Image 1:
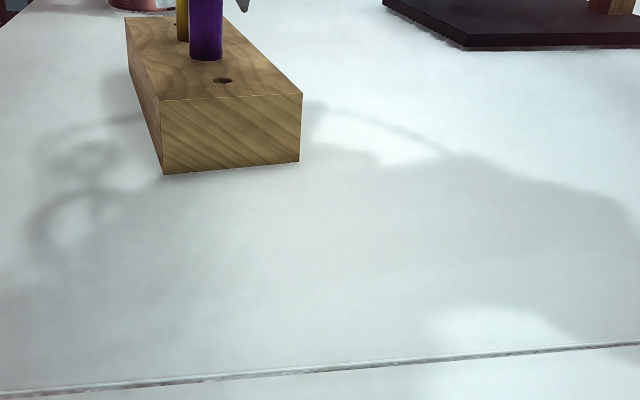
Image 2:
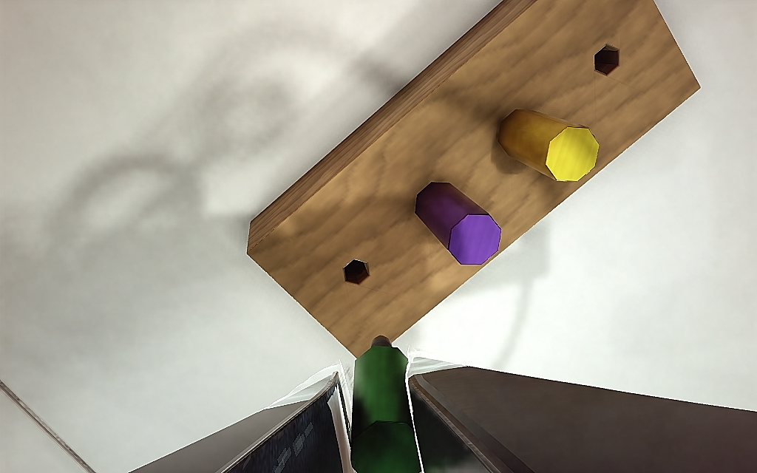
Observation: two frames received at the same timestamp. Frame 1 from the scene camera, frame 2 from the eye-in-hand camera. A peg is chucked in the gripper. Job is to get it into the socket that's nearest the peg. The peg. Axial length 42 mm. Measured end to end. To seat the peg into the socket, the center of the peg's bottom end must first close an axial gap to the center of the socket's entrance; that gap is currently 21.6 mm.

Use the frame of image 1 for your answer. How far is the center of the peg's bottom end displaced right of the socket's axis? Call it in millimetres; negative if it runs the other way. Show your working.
Leading end at [244, 12], socket at [222, 80]
Gap along the axis ≈ 21.6 mm
Pushed straight in, it lands at [244, 81]
Its miss has a component of 22.1 px right
Scale that way ≈ 3.15 px/mm
Offset = 22.1 / 3.15 = 7.0 mm
Answer: 7.0

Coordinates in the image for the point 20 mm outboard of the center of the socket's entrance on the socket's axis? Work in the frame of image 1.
[221, 16]

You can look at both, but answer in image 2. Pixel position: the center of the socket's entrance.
[356, 272]

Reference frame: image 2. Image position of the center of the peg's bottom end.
[380, 338]

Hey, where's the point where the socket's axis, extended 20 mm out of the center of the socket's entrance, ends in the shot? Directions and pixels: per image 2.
[368, 308]

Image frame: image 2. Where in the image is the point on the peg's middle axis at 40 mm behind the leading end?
[387, 446]

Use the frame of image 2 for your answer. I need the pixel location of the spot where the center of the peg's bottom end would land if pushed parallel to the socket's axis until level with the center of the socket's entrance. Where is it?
[365, 296]
